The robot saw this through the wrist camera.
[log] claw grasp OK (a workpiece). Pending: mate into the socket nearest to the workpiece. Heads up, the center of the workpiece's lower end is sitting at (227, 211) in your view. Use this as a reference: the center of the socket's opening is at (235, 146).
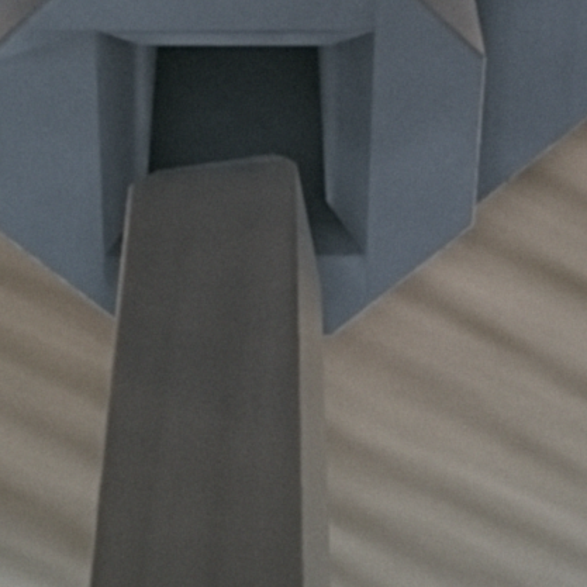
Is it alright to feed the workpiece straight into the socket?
Not yet. Twist the workpiece 10° clockwise, as seen from its rear end. Then guide it straight in.
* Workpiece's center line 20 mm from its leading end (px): (218, 517)
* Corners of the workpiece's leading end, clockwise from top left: (135, 160), (290, 137), (315, 260), (166, 282)
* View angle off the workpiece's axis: 36°
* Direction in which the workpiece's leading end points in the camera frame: [-0.07, -0.52, 0.85]
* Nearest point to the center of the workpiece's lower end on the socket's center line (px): (235, 208)
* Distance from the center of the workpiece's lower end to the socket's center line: 0 mm
